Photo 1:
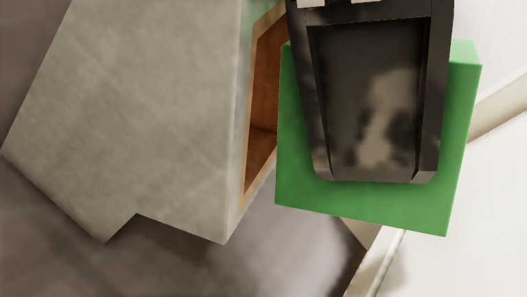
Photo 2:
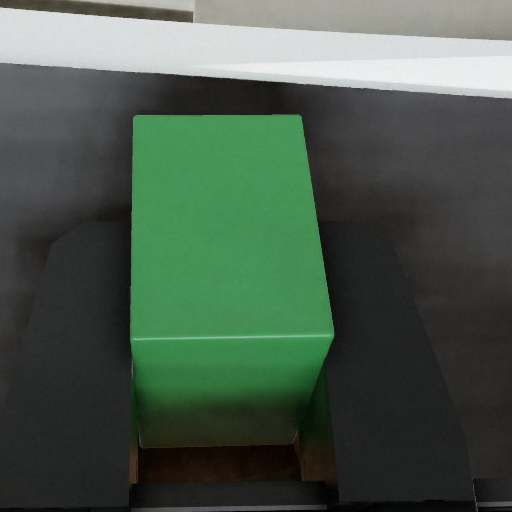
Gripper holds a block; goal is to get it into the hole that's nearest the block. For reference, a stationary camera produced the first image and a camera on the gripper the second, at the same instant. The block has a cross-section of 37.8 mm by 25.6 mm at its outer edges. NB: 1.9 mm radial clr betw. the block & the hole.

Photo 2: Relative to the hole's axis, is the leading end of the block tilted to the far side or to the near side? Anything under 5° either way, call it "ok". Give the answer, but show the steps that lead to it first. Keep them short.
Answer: If it were straight, the block would be seen about 35° from end-on
It's seen about 27° from end-on
Its rear end leans 35 - 27 = 8° to the near side, so its leading end points to the far side
Answer: Far side

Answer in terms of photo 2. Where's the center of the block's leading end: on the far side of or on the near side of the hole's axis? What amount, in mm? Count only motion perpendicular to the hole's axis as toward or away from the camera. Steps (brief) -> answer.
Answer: Photo 2: leading end at [211, 344], hole at [209, 373]
Photo 1: leading end at [292, 112], hole at [272, 97]
Let g be the gap along the axis, d the offset away from photo 2's camera, and s the offset to the right in photo 2
s ≈ -0.1 mm
In photo 2 it looks 5.2 mm out along the axis: 0.55 g + 0.84 d = 5.2
In photo 1 it looks 5.7 mm out along the axis: 0.97 g + 0.06 d - 0.25 s = 5.7
Solving: g = 5.7 mm, d = 2.5 mm
Answer: Far side, 2.5 mm

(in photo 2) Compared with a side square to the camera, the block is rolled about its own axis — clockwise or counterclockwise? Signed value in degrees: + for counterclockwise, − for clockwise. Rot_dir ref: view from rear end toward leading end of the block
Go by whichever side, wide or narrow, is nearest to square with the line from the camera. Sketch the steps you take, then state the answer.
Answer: Across its leading end, its midline runs from [139, 345] to [282, 342]
Square to the camera, that would run from [140, 336] to [282, 351]
So it's rolled about 8° counterclockwise
Answer: +8

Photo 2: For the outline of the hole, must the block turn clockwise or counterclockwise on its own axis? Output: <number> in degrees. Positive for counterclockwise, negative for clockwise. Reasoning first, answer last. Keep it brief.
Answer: Across its leading end, its midline runs from [139, 345] to [282, 342]
Matched to the hole, that would run from [141, 358] to [279, 330]
So it's rolled about 11° clockwise
Answer: +11
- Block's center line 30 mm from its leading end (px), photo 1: [420, 130]
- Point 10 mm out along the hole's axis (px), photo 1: [311, 108]
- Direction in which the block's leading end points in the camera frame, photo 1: [-0.95, -0.15, 0.29]
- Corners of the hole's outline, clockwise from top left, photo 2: [110, 298], [254, 275], [323, 460], [152, 497]
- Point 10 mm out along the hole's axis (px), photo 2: [212, 341]
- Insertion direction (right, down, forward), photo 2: [-0.05, 0.67, 0.74]
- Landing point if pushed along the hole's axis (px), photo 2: [209, 362]
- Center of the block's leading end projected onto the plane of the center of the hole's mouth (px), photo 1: [270, 106]

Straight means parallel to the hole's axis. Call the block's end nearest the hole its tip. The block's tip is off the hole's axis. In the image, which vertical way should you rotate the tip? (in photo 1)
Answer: Up
